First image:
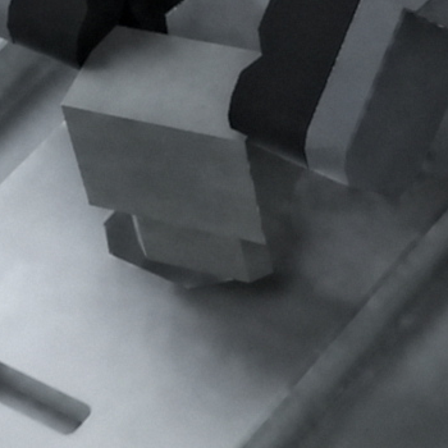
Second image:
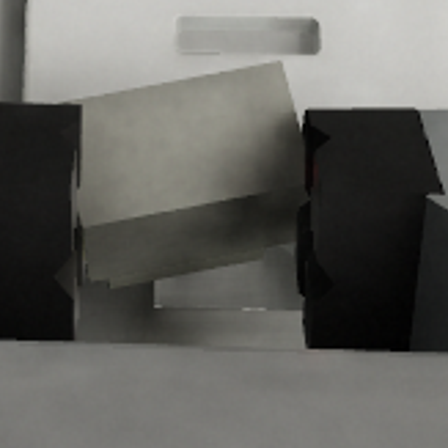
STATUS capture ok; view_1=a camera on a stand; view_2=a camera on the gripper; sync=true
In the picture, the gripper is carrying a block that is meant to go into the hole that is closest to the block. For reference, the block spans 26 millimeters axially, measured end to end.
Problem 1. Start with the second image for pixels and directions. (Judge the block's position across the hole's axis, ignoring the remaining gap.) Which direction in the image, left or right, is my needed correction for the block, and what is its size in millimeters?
Right, 7 mm

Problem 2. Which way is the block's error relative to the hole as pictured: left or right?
Left

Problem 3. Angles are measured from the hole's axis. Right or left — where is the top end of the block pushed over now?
It is pushed over to the left.

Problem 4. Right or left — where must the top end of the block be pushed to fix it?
It must be pushed to the right.

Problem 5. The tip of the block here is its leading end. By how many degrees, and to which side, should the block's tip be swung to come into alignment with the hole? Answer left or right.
2 degrees, left

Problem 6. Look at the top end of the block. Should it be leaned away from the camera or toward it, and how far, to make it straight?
Toward the camera, 3 degrees

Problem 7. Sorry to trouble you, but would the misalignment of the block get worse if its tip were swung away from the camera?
No
